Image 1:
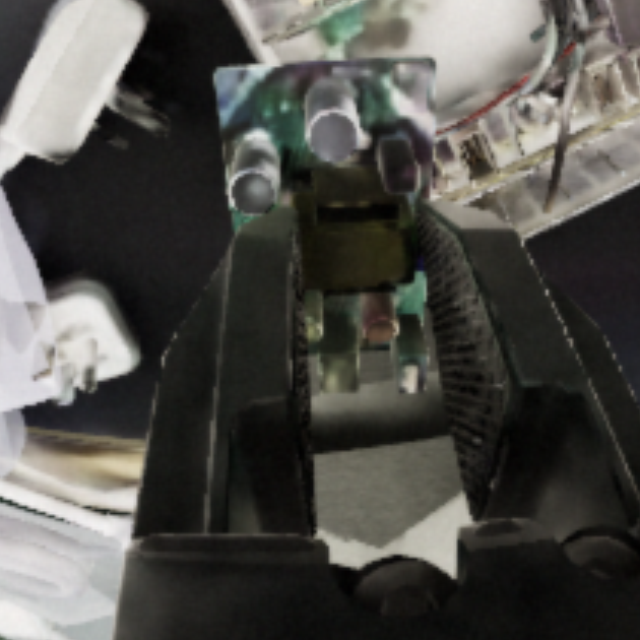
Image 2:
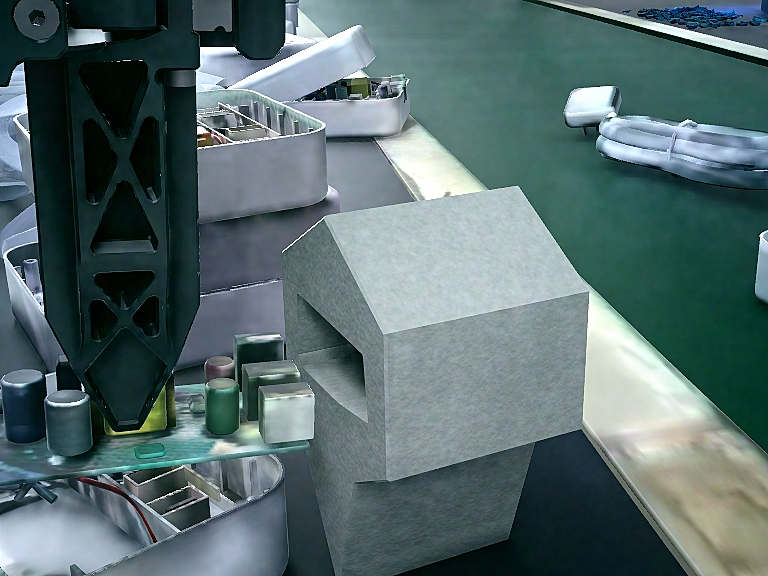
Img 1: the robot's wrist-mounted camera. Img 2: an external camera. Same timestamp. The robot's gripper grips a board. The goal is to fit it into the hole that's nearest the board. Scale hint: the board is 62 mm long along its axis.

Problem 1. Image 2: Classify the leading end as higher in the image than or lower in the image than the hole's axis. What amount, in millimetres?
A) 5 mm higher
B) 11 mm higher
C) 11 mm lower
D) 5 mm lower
D

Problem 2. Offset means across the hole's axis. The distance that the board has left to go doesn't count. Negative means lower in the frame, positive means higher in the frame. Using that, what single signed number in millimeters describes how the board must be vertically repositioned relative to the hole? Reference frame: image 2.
+5 mm

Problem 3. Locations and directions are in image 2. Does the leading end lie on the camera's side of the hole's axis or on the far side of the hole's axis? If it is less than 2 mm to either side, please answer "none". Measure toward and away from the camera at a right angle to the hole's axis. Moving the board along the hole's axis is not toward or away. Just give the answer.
none

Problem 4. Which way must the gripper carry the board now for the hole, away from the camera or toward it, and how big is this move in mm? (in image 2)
Away from the camera, 1 mm.

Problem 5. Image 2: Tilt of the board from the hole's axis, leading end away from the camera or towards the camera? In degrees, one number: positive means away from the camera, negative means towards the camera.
-6

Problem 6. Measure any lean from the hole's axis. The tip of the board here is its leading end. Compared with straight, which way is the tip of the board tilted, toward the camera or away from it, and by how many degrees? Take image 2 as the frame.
Toward the camera, 6°

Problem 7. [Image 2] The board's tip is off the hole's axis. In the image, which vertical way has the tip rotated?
Down

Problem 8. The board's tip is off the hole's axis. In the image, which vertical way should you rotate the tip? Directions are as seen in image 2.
Up
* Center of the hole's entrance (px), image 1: [365, 416]
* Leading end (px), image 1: [339, 374]
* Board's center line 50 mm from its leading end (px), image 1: [331, 146]
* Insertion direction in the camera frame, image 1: [0.19, 0.87, 0.45]
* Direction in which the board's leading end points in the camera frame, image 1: [0.04, 0.86, 0.51]
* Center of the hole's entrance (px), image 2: [329, 358]
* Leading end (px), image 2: [296, 389]
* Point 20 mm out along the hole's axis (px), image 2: [243, 376]
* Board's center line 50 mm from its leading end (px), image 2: [54, 412]
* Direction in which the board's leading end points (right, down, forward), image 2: [0.95, -0.07, 0.29]
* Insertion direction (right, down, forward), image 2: [0.90, -0.17, 0.41]
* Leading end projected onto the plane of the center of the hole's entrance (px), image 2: [336, 380]
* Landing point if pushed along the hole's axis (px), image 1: [347, 405]
